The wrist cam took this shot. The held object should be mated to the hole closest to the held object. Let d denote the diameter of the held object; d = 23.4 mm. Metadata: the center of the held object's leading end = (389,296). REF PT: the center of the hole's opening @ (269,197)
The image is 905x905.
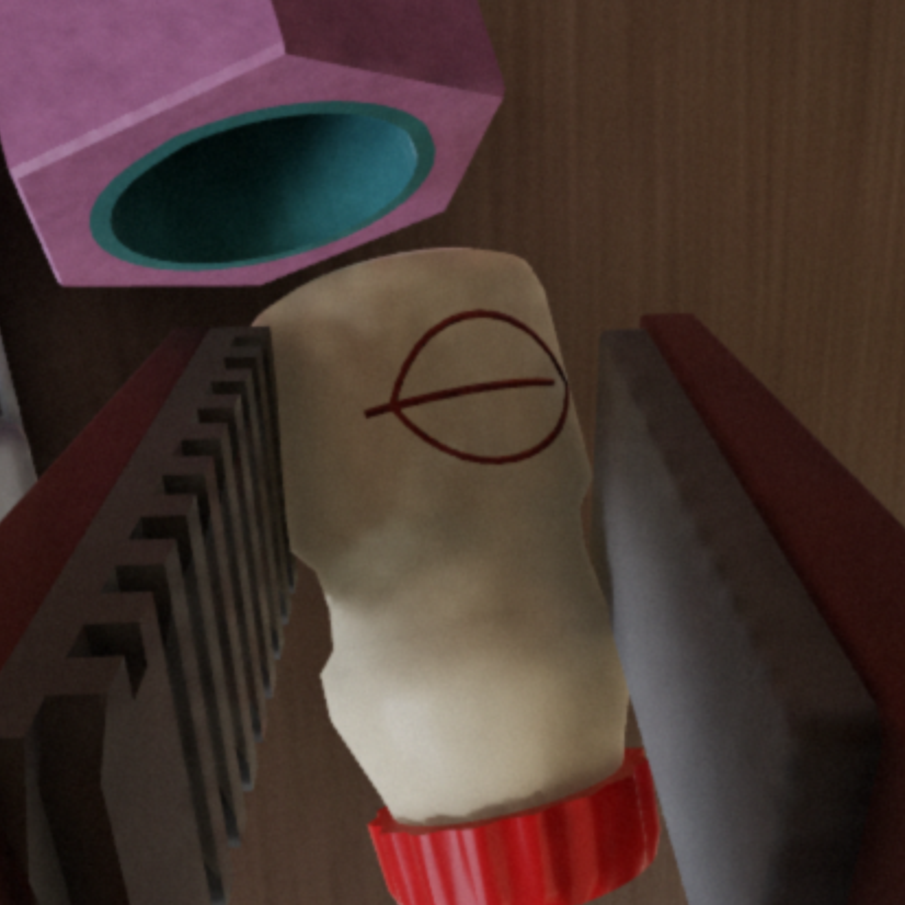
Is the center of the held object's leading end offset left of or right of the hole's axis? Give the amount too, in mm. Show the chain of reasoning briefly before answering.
Leading end at (389,296), hole at (269,197)
Gap along the axis ≈ 10.4 mm
Pushed straight in, it lands at (351,171)
Its miss has a component of 86.2 px right
Scale that way ≈ 12.79 px/mm
Offset = 86.2 / 12.79 = 6.7 mm
Final answer: 6.7 mm right
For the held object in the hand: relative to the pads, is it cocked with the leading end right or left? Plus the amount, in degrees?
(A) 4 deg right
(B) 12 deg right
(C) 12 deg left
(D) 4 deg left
C
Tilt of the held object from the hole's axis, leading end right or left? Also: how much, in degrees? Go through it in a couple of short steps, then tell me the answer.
Leading end at (389,296)
30 mm back along its center line: (482,679)
If it were straight, that would be at (504,673)
The difference has a component of 22.8 px left
At about 13.49 px/mm, that's 22.8 / 13.49 = 1.7 mm
Its tail end leans asin(1.7 / 30) = 3° that way, so its leading end points right
Final answer: 3 deg right
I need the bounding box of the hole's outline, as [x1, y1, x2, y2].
[111, 113, 416, 263]
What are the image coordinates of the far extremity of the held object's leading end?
(394,333)
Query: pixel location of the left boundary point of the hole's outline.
(116,240)
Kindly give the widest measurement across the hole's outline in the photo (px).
314
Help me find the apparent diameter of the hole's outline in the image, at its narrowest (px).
132
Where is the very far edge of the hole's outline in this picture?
(291,250)
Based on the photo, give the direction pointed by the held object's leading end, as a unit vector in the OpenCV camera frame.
[-0.24, -0.97, 0.11]
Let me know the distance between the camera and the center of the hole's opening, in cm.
8.2 cm
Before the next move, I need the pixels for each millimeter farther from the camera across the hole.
5.3
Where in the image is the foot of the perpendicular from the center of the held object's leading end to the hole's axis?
(306,322)
